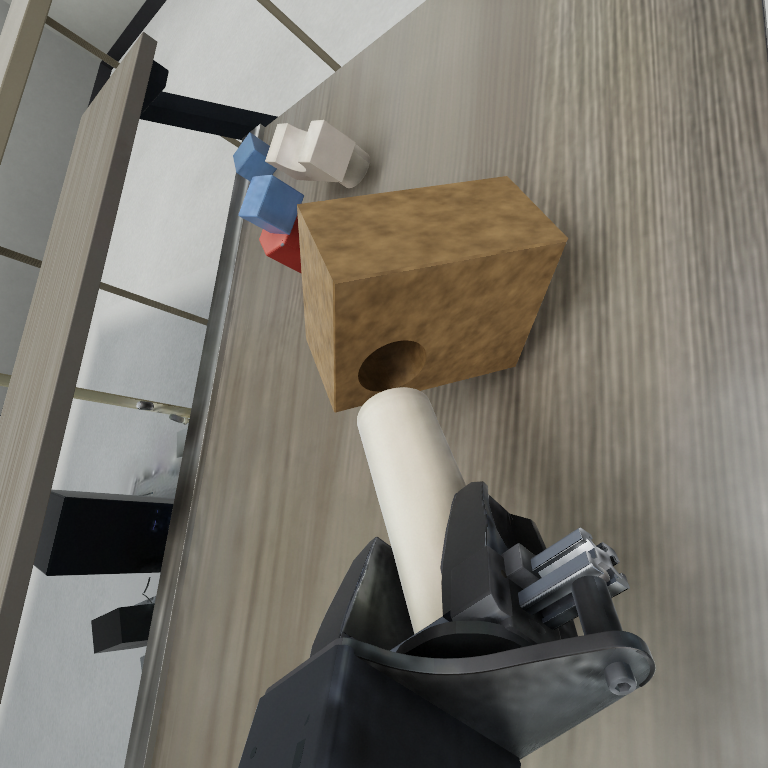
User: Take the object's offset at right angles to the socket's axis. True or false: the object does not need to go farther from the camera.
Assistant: False

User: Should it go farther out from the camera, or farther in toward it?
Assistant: Farther out from the camera, 11.0 mm.

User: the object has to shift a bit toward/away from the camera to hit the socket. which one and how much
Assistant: away, 11.0 mm

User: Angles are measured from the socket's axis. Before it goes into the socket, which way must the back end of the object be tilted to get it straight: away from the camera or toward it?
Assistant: The back end must be tilted 8.7° away from the camera.

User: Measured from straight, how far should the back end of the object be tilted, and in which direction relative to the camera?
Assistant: 8.7°, away from the camera

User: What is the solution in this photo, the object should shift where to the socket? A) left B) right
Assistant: B

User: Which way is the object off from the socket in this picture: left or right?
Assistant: left

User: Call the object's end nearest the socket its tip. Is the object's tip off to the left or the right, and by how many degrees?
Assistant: The right, 4.4°
